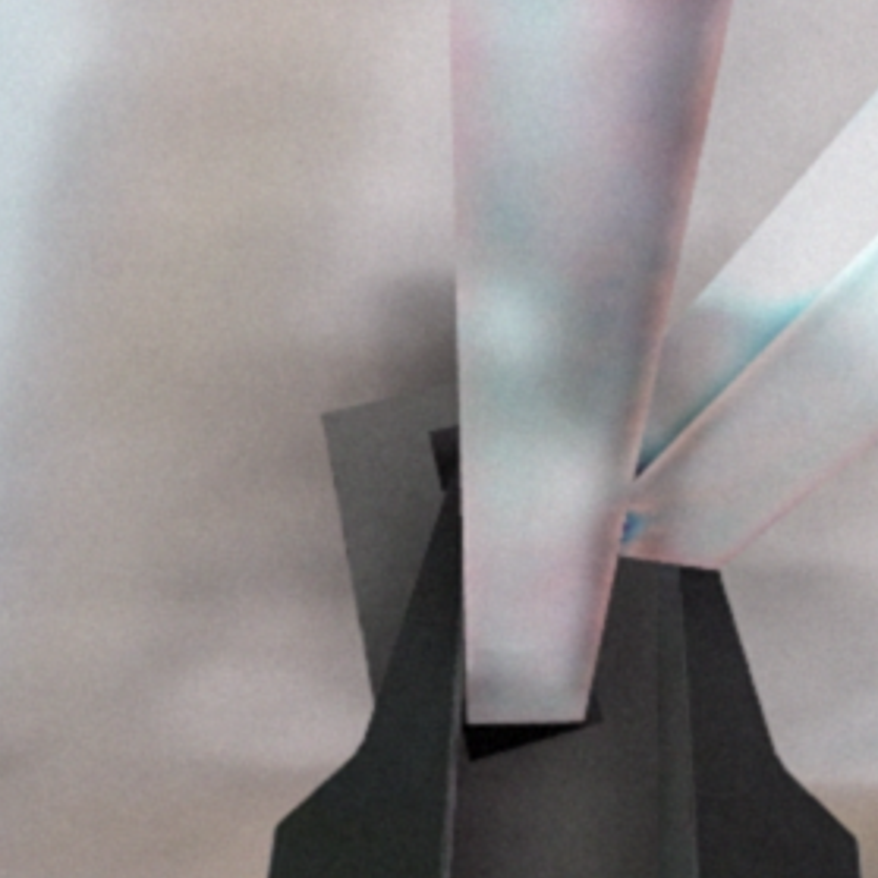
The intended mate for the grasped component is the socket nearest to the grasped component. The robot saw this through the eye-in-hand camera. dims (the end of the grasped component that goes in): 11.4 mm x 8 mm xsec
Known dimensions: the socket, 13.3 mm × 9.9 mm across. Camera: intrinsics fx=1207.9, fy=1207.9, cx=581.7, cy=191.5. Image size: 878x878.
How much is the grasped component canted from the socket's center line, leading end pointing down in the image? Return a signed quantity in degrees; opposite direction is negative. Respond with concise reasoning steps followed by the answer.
Leading end at [525, 679]
50 mm back along its center line: [532, 421]
If it were straight, that would be at [533, 505]
The difference has a component of 86.0 px up in the image
At about 14.91 px/mm, that's 86.0 / 14.91 = 5.8 mm
Its rear end leans asin(5.8 / 50) = 7° that way, so its leading end points down in the image
So: 7
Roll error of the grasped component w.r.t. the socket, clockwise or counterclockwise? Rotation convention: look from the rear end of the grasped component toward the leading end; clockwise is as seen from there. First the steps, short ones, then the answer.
Across its leading end, its midline runs from [468, 681] to [582, 678]
Matched to the socket, that would run from [469, 695] to [579, 664]
So it's rolled about 14° clockwise
So: clockwise
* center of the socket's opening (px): [524, 689]
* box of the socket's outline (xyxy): [446, 620, 603, 762]
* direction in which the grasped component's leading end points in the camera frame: [-0.04, 0.65, 0.76]
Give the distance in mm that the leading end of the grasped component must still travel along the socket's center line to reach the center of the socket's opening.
Can't tell exactly when looking along the axis: roughly 0 to 10 mm. A side view would help.
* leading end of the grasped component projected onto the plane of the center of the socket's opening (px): [525, 683]
